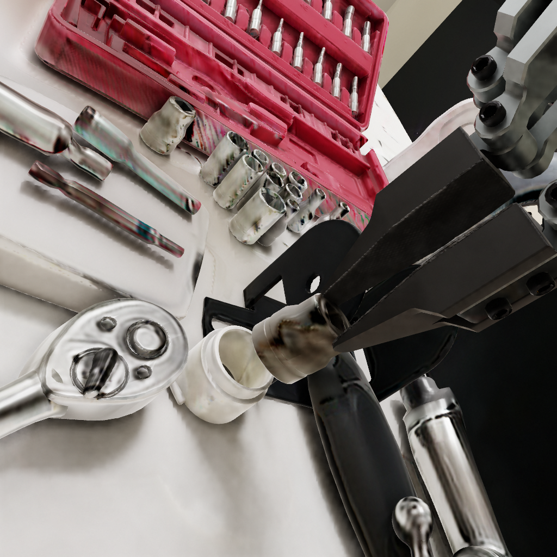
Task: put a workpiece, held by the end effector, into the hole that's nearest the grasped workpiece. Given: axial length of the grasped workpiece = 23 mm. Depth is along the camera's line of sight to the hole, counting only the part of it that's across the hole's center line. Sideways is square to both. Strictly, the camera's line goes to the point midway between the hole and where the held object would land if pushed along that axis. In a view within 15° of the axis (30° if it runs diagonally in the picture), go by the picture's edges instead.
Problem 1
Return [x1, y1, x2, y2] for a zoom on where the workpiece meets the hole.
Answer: [210, 270, 400, 460]
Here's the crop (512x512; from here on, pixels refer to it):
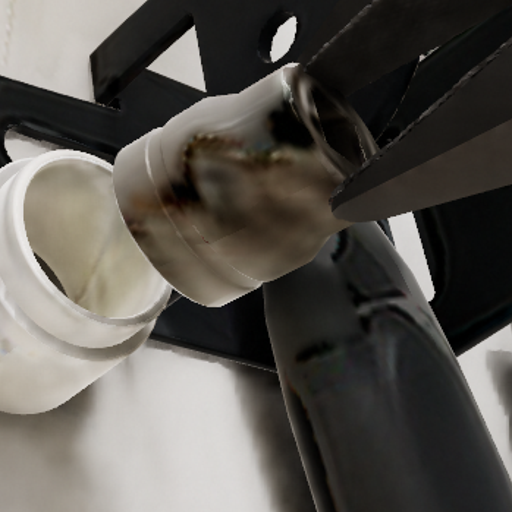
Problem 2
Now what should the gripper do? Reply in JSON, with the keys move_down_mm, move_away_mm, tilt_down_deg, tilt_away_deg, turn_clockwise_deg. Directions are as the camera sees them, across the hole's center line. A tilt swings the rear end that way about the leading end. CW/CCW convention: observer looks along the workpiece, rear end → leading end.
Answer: {"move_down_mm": -4.7, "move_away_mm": 1.9, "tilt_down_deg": -8, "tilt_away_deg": -9, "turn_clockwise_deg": 0}
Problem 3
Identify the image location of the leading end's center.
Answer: (171, 228)
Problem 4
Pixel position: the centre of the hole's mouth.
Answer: (98, 236)
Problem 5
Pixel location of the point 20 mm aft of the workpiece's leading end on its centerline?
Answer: (313, 141)
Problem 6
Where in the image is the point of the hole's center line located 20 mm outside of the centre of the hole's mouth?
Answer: (204, 144)
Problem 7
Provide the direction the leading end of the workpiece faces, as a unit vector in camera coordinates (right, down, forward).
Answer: [-0.75, 0.52, 0.41]
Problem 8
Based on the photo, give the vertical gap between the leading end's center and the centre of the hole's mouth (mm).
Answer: 10.6 mm
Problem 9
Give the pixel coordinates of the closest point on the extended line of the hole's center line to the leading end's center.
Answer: (152, 189)
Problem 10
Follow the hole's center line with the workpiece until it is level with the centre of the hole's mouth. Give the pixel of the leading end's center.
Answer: (115, 274)
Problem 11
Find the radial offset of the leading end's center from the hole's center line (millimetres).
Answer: 5.0 mm
